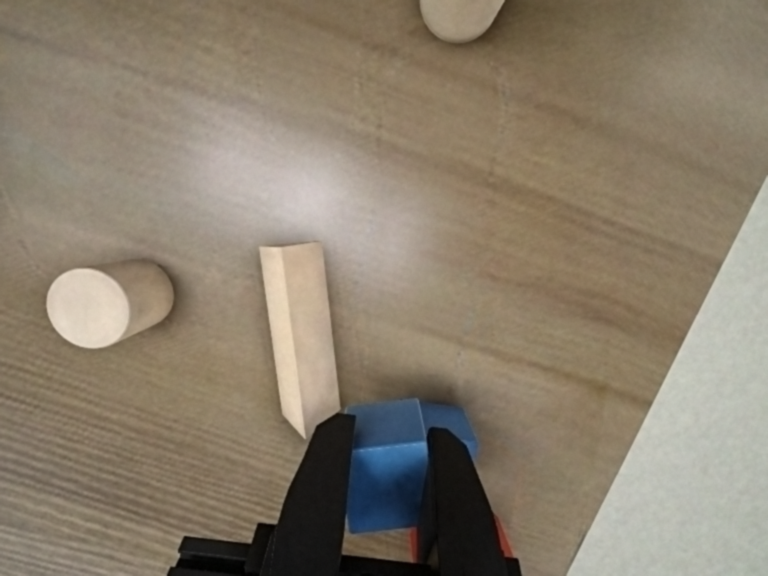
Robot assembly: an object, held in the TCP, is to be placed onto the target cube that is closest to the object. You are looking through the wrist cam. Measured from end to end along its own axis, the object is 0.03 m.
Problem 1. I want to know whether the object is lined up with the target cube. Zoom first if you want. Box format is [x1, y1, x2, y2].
[200, 236, 540, 576]
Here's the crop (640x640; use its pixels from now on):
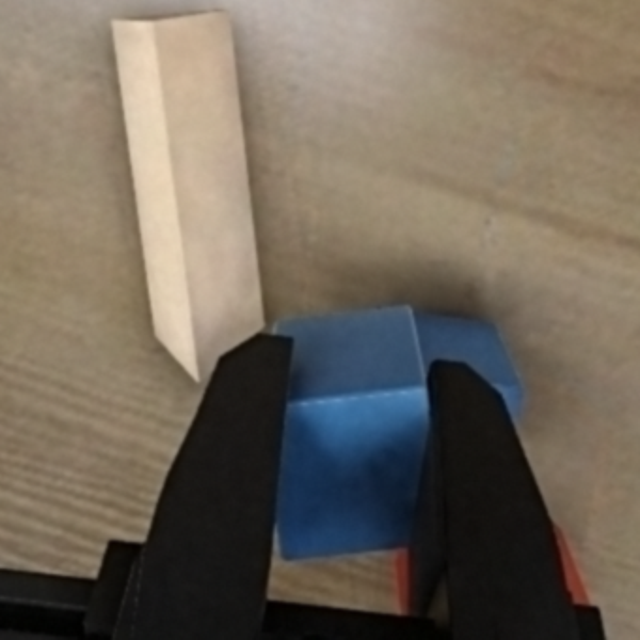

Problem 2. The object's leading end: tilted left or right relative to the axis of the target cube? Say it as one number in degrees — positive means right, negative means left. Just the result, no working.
0

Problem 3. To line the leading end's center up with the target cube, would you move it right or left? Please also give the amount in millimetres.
16.3 mm right

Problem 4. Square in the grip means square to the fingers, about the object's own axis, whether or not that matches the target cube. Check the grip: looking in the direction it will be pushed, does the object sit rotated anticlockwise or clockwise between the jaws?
It sits rotated anticlockwise between the jaws.

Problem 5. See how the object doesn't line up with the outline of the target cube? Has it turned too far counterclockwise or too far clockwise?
counterclockwise

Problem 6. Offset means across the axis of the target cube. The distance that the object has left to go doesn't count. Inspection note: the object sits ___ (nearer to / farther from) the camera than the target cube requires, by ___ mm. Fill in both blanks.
Nearer to, 18.0 mm

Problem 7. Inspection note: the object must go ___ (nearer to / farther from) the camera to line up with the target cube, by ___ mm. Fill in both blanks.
Farther from, 18.0 mm

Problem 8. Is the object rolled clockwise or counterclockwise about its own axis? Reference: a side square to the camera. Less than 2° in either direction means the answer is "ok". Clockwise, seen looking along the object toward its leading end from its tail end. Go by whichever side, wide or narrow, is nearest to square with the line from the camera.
counterclockwise

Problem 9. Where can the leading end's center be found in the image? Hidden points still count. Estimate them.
(350, 377)

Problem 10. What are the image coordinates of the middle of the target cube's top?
(441, 445)

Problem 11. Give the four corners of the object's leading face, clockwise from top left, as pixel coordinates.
(273, 319), (410, 303), (425, 434), (293, 449)

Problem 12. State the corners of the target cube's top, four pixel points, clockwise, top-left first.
(383, 368), (525, 388), (498, 519), (359, 501)

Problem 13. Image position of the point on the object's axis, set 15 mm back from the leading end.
(351, 422)

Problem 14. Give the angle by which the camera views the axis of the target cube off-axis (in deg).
35

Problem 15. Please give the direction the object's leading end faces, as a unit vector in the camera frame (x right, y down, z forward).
[0.00, -0.17, 0.99]

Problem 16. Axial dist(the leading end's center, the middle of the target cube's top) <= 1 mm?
yes

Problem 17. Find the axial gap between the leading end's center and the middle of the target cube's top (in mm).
0.8

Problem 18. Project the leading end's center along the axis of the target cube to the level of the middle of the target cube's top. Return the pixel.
(350, 375)

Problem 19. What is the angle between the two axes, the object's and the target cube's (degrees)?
1
